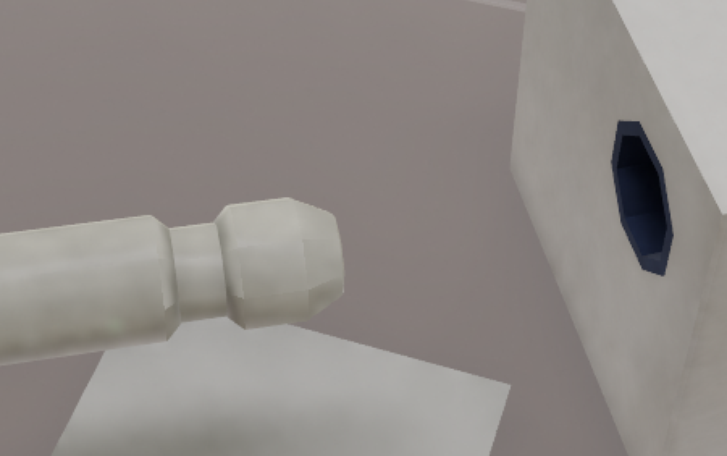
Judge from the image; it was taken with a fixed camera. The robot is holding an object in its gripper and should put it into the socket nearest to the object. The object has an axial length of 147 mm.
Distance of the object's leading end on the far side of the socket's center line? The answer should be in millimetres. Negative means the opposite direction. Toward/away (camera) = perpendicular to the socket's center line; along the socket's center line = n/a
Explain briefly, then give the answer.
Leading end at (337, 252), socket at (640, 197)
Gap along the axis ≈ 34.7 mm
Pushed straight in, it lands at (656, 189)
Its miss has a component of 16.8 px nearer to the camera
Scale that way ≈ 3.01 px/mm
Offset = 16.8 / 3.01 = 5.6 mm
Final answer: -5.6
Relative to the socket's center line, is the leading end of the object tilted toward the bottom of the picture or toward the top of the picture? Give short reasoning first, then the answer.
Leading end at (337, 252)
30 mm back along its center line: (28, 295)
If it were straight, that would be at (31, 314)
The difference has a component of 19.2 px toward the top of the picture
At about 10.41 px/mm, that's 19.2 / 10.41 = 1.8 mm
Its tail end leans asin(1.8 / 30) = 3° that way, so its leading end points toward the bottom of the picture
Final answer: Down
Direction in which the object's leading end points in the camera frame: [0.96, -0.12, 0.25]
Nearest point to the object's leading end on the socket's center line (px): (331, 259)
